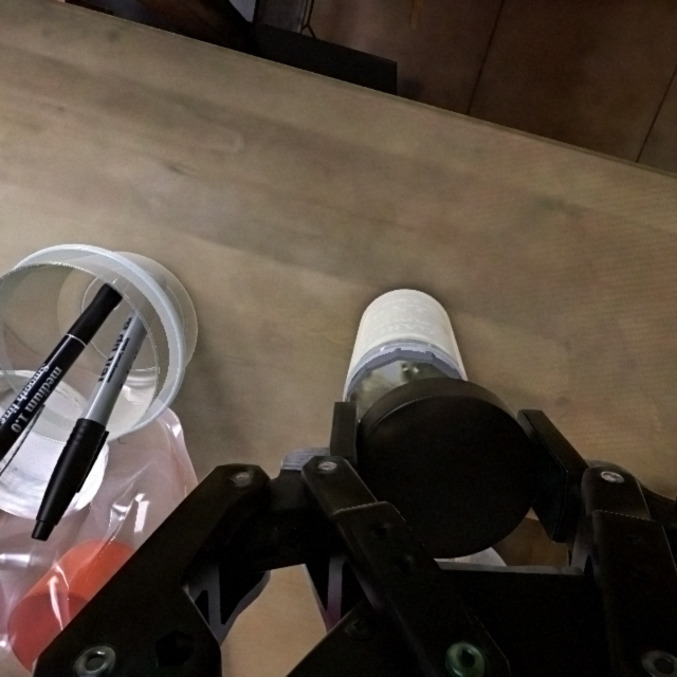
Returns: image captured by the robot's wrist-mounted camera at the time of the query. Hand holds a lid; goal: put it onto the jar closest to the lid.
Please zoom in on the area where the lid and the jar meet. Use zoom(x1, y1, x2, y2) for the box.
zoom(270, 240, 620, 590)
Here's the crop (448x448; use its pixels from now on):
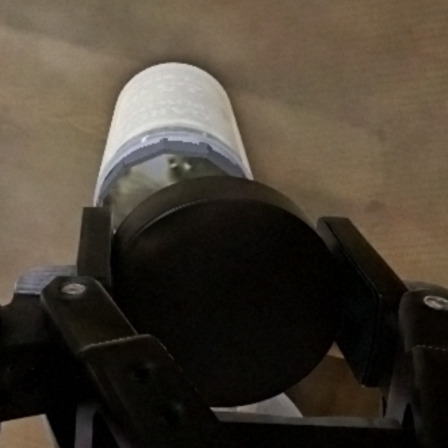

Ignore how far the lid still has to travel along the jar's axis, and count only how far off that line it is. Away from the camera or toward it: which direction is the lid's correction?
Away from the camera.

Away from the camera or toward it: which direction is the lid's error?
Toward the camera.

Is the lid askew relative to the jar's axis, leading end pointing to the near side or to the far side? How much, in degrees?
0 degrees

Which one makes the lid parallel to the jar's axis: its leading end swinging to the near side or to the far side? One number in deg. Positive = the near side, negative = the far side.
0
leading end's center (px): [214, 277]
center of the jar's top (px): [176, 226]
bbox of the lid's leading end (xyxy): [103, 175, 326, 371]
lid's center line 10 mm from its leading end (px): [222, 300]
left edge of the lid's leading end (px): [103, 292]

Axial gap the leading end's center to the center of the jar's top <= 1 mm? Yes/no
no
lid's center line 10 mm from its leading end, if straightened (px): [218, 300]
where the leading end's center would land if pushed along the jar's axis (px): [204, 219]
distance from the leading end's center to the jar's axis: 8.0 mm
